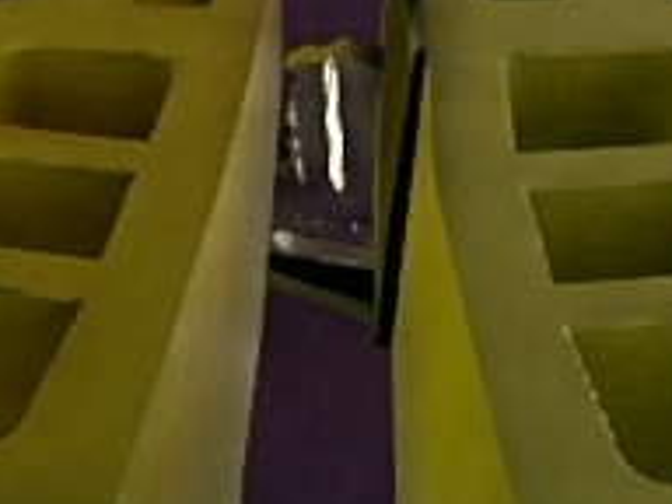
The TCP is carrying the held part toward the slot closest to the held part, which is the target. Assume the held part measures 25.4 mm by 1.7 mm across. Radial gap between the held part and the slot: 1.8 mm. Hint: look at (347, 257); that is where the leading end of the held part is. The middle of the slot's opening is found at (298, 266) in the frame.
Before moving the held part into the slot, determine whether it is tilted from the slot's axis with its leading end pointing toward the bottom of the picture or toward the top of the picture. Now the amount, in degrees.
16.8° down
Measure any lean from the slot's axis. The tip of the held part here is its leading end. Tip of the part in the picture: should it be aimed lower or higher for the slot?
higher
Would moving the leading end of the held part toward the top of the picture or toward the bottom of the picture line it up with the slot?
Down
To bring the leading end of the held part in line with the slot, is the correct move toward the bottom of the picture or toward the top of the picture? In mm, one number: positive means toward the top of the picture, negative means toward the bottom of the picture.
-1.0
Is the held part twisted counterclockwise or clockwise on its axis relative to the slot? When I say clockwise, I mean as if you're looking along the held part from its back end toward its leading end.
Counterclockwise
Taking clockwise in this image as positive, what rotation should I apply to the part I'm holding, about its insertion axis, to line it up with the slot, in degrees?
+10.6°
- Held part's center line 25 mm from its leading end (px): (344, 175)
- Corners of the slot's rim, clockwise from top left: (185, 200), (431, 286), (415, 331), (169, 242)
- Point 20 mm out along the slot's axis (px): (270, 267)
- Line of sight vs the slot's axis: 7.8°
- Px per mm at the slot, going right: 9.1
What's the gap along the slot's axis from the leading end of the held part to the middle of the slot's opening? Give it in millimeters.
Can't tell exactly from nearly end-on: roughly 0 to 16 mm. A side view would help.
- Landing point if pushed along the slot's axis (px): (358, 257)
